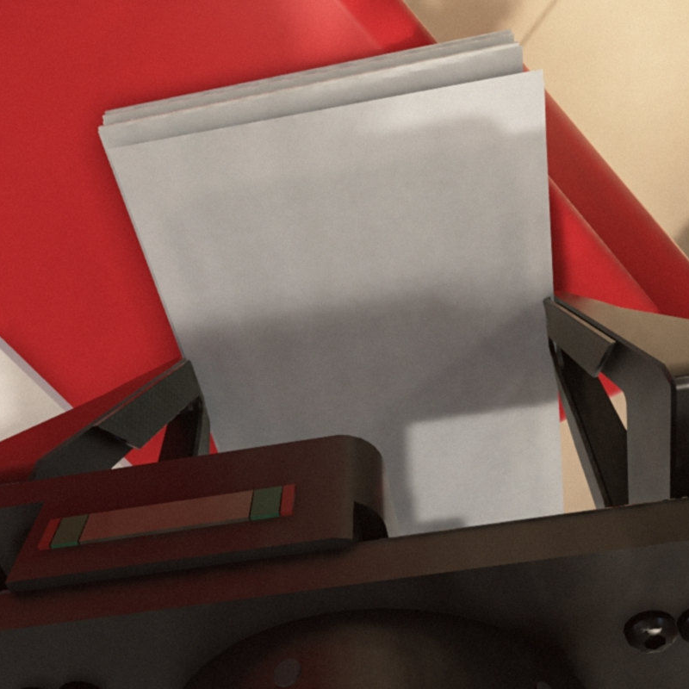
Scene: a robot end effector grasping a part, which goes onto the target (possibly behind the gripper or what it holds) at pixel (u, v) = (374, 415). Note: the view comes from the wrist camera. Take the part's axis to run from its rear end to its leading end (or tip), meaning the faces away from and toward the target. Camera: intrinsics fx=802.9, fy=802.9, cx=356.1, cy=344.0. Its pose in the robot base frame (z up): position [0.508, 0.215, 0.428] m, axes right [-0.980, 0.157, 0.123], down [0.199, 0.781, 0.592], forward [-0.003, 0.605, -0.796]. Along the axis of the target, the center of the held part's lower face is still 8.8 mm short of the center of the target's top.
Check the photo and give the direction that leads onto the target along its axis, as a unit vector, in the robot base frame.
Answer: [0.00, 0.00, -1.00]
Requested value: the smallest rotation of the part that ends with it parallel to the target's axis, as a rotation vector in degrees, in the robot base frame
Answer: [-3, -6, 0]
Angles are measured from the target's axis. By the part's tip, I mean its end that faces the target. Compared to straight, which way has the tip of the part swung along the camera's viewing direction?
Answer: Away from the camera
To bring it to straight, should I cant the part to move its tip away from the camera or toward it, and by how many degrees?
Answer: Tip toward the camera, 3°
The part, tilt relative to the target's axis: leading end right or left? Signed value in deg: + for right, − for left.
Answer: 6
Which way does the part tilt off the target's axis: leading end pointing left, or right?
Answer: right
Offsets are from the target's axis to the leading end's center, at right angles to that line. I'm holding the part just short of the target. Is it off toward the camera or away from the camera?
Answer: It's off away from the camera.
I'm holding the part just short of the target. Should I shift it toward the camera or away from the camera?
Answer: I should shift it toward the camera.
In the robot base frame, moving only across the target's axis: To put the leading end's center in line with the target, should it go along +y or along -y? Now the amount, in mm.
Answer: -y, 5.9 mm
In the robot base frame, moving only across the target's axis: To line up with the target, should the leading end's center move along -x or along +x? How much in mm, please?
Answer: +x, 1.7 mm
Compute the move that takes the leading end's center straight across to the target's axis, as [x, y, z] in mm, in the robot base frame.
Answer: [1.7, -5.9, 0.0]
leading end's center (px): (389, 454)
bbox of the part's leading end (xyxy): [115, 79, 561, 672]
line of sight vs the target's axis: 42°
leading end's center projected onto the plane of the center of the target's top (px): (384, 430)
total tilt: 7°
